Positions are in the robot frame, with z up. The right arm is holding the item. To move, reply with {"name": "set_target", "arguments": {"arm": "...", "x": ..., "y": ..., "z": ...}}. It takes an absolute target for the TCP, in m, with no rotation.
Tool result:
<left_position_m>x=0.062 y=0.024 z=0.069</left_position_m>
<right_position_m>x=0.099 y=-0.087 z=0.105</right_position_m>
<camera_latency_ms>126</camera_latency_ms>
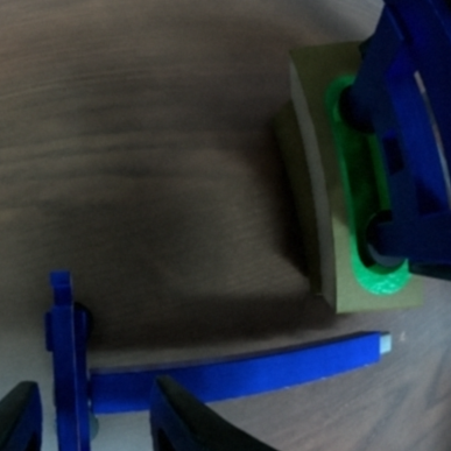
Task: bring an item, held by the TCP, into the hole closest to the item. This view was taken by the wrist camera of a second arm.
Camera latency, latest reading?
126 ms
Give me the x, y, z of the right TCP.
x=0.099 y=-0.087 z=0.105
